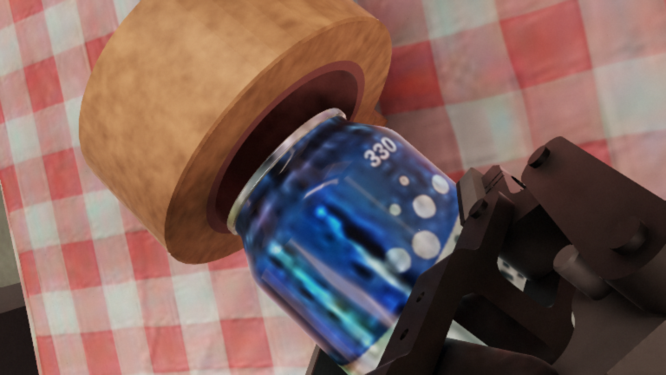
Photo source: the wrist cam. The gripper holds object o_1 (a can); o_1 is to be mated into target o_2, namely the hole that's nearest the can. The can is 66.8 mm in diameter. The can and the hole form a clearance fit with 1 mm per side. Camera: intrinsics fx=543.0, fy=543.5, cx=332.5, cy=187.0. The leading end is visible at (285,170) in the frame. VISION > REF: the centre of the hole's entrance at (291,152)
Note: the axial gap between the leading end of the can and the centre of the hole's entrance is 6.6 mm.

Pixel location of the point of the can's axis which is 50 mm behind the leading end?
(398,273)
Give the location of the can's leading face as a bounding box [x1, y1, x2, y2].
[226, 107, 340, 229]
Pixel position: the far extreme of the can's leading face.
(299,180)
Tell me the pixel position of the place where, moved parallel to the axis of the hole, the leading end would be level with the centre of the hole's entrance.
(272,158)
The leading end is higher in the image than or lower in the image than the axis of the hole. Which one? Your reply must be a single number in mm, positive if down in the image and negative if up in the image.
6
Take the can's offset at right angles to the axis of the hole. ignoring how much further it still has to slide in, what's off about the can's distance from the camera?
it's too close
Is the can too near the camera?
Yes
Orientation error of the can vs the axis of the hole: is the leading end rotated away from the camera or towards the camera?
towards
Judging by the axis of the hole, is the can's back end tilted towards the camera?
no
